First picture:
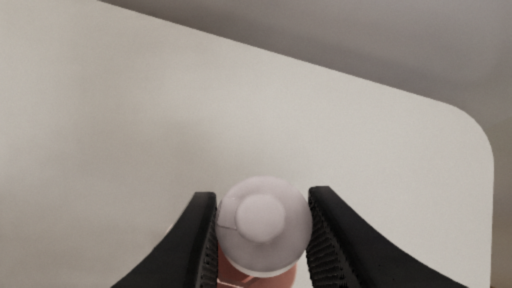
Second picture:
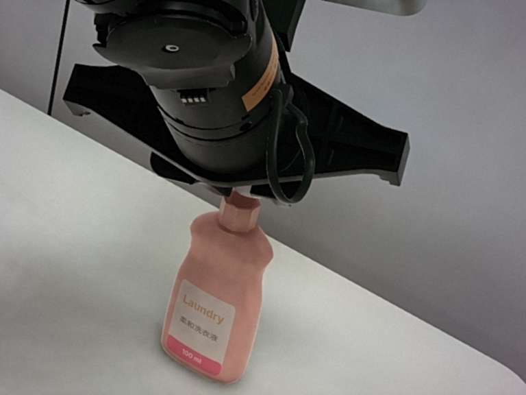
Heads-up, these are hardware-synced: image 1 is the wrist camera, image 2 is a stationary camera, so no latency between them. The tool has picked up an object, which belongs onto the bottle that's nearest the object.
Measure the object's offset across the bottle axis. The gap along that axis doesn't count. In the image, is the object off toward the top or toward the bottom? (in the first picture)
Top
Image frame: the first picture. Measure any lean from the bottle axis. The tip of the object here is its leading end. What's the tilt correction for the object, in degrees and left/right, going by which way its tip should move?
10° left
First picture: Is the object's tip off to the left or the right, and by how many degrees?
The right, 10°
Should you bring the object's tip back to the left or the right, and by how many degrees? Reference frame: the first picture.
The left, 10°
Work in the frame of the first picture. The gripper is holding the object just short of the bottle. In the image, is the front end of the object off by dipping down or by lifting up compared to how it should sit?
down
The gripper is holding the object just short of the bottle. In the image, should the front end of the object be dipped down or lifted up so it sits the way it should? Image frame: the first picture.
up
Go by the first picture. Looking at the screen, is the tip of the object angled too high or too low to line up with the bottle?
Too low
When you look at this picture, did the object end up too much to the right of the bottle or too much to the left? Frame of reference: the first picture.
right
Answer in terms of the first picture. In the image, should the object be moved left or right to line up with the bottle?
Left
